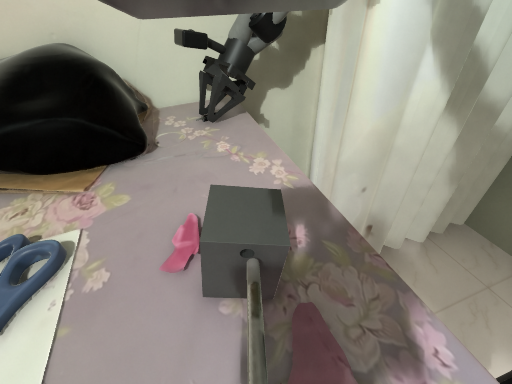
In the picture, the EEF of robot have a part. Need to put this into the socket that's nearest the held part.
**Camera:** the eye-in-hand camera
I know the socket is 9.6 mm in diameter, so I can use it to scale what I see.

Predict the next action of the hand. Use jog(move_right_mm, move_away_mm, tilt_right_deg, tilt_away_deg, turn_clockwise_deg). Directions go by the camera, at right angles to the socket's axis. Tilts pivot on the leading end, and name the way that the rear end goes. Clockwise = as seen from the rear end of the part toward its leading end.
jog(-3.7, -2.9, -1, 14, 0)
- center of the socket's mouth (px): (247, 253)
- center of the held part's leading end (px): (252, 262)
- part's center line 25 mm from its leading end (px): (254, 294)
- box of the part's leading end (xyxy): [246, 258, 259, 267]
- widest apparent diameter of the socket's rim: 15 px
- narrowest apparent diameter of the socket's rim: 9 px
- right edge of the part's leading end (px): (259, 262)
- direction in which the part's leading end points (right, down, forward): [-0.04, -0.43, 0.90]
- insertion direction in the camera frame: [-0.03, -0.63, 0.77]
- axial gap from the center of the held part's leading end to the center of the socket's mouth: 5.1 mm
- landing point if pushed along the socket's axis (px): (252, 256)
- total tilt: 14°
